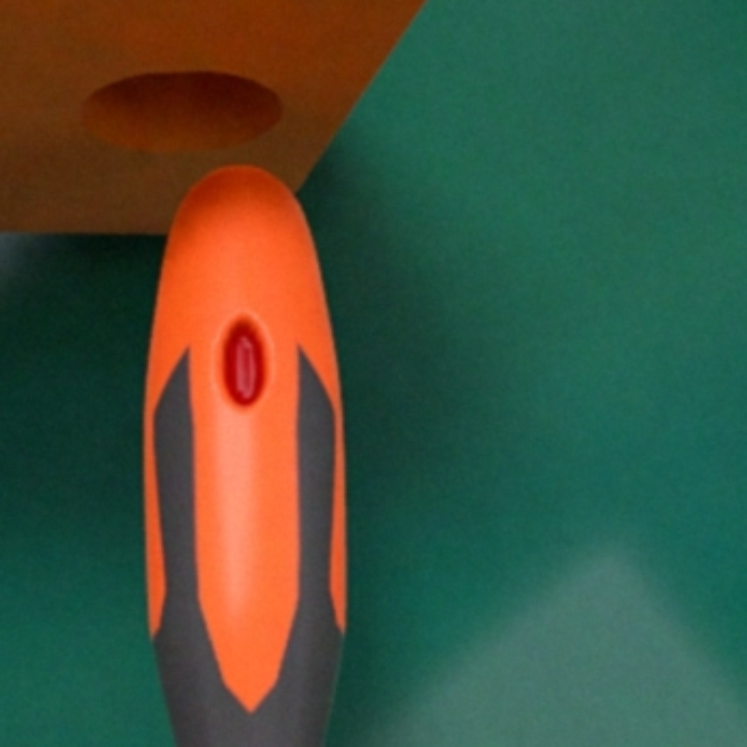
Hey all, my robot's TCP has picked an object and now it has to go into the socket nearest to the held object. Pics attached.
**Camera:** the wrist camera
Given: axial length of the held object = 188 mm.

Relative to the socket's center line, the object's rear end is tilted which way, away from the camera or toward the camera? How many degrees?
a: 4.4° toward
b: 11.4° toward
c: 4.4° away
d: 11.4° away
b
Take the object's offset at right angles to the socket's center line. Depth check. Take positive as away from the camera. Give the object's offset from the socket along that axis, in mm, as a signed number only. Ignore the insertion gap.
-3.6
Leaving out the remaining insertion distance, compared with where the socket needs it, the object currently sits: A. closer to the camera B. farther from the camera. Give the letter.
A
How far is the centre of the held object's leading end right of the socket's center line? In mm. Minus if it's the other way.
7.2
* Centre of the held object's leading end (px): [238, 175]
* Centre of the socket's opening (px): [181, 115]
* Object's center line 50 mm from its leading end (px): [246, 548]
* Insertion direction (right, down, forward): [-0.04, -1.00, 0.03]
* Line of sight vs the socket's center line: 67.9°
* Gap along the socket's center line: 9.7 mm
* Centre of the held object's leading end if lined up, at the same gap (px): [184, 186]
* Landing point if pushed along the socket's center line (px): [235, 102]
